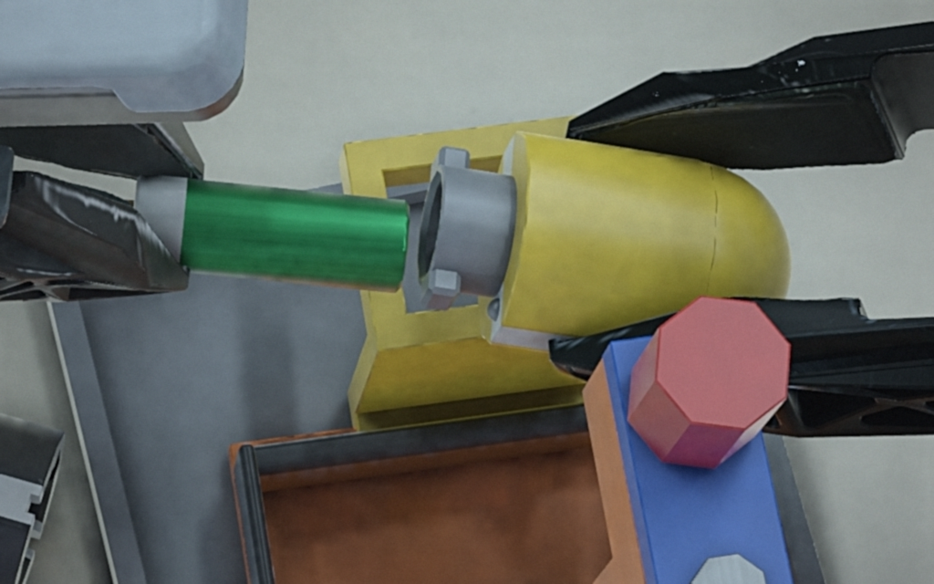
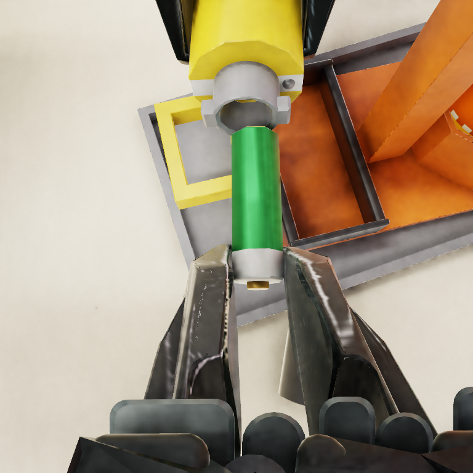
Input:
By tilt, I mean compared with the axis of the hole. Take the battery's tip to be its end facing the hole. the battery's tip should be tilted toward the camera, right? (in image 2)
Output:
no
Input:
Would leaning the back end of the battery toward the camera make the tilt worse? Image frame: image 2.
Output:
No
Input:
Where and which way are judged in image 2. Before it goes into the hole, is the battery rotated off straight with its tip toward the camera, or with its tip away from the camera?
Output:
It's rotated with its tip toward the camera.
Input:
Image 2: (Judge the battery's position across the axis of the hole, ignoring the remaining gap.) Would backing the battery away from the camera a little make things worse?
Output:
Yes
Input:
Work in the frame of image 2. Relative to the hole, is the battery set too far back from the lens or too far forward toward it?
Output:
Too far back from the lens, 4.7 mm.
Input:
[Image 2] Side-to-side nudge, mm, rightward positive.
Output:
-2.6 mm
